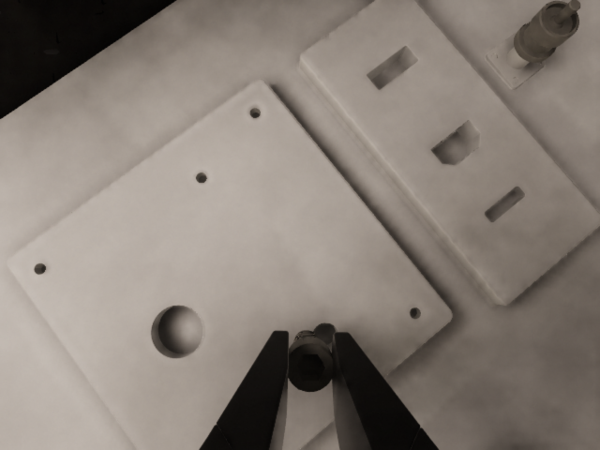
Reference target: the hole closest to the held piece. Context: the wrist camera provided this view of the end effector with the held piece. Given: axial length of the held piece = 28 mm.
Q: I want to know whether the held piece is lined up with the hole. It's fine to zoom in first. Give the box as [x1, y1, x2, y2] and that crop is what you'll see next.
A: [260, 290, 370, 400]
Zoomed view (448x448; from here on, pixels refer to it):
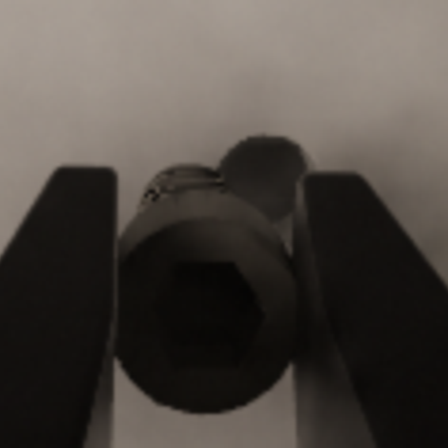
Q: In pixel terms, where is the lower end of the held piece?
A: (187, 212)
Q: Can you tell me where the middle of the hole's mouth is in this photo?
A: (267, 190)
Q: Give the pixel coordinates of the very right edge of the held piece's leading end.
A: (237, 212)
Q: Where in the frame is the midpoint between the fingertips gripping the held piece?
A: (184, 227)
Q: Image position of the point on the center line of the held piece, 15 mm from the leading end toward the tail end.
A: (195, 261)
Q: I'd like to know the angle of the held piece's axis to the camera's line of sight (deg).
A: 13°
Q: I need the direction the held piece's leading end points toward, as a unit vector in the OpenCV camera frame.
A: [-0.03, 0.05, 1.00]
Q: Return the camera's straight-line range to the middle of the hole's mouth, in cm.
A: 14.2 cm
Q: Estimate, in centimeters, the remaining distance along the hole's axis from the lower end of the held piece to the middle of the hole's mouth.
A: Unclear when looking along the axis: roughly 0 to 1.3 cm. A look from the side would settle it.
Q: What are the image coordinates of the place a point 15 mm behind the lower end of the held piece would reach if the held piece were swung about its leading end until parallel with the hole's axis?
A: (197, 246)
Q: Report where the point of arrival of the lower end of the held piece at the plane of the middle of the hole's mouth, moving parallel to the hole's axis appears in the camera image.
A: (185, 206)
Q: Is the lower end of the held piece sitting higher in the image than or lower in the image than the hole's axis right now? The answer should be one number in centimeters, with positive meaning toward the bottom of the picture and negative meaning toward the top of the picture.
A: 0.1
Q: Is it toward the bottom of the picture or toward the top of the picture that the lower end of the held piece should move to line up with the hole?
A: up
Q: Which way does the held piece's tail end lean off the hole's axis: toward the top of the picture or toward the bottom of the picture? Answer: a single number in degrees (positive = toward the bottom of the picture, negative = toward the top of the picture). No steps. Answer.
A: 4
